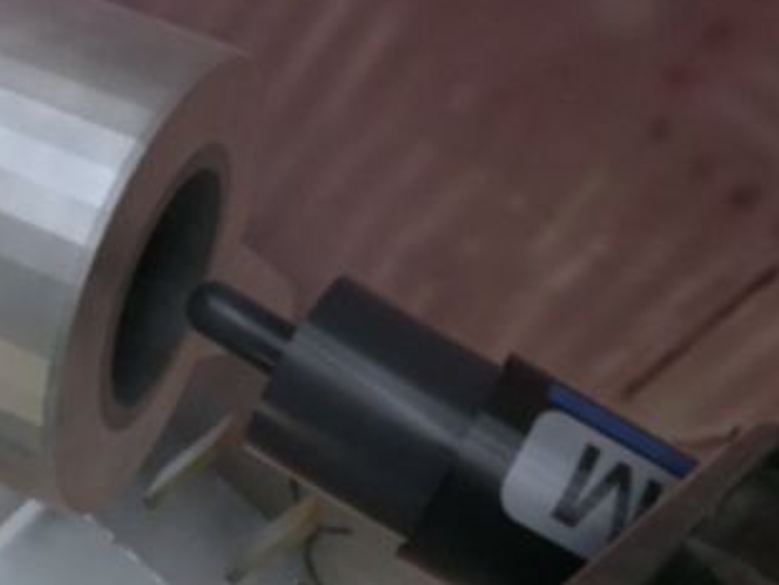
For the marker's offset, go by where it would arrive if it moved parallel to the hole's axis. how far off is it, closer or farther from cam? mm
closer, 4.4 mm
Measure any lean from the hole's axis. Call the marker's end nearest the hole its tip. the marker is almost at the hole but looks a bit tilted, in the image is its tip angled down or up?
its tip is angled up.
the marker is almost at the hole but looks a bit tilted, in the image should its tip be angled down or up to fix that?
its tip should be angled down.
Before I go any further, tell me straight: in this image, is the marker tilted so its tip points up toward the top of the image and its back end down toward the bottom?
Yes
